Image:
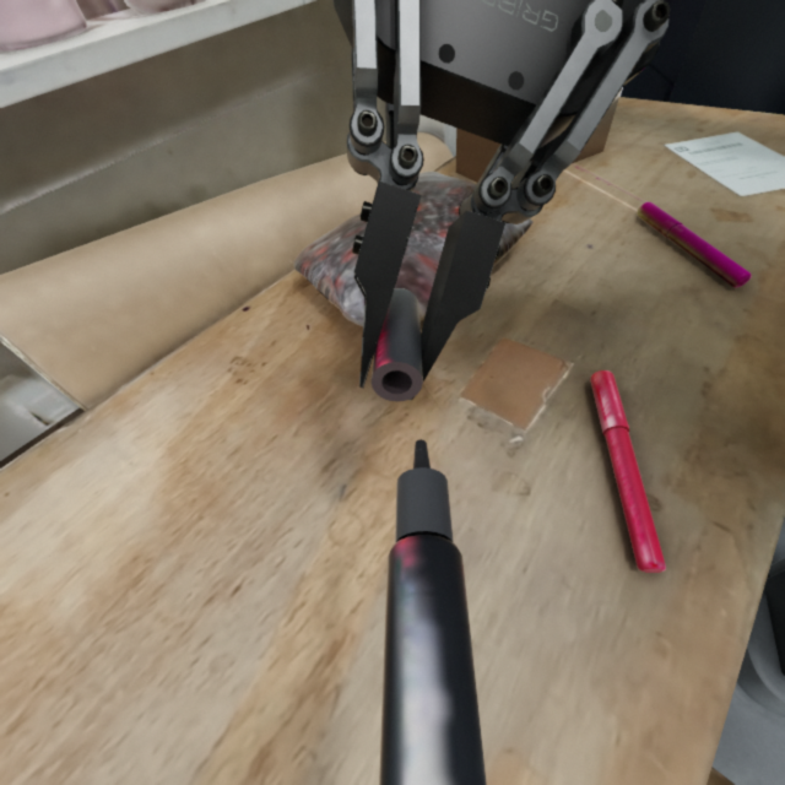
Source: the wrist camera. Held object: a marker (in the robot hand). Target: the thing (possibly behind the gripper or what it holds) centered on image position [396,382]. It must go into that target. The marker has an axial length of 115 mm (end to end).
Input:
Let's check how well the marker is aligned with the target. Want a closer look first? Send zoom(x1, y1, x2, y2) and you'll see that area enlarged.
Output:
zoom(270, 370, 520, 620)
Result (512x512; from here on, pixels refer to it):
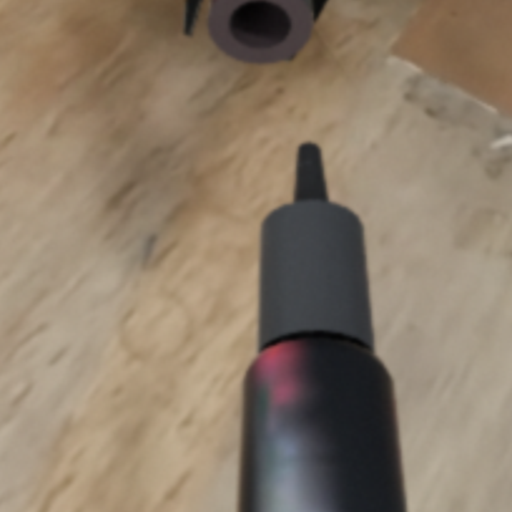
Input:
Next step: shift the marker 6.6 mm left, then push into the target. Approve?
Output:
Yes. It's already straight, so go ahead.
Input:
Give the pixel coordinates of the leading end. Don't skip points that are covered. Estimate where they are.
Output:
(308, 148)
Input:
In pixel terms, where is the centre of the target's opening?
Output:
(259, 25)
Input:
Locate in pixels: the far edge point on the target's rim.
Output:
(260, 48)
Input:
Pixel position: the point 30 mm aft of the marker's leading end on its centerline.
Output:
(317, 387)
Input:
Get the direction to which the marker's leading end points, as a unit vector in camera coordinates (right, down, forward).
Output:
[0.03, -0.66, 0.75]
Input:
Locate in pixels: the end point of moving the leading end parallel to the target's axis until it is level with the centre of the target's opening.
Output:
(305, 31)
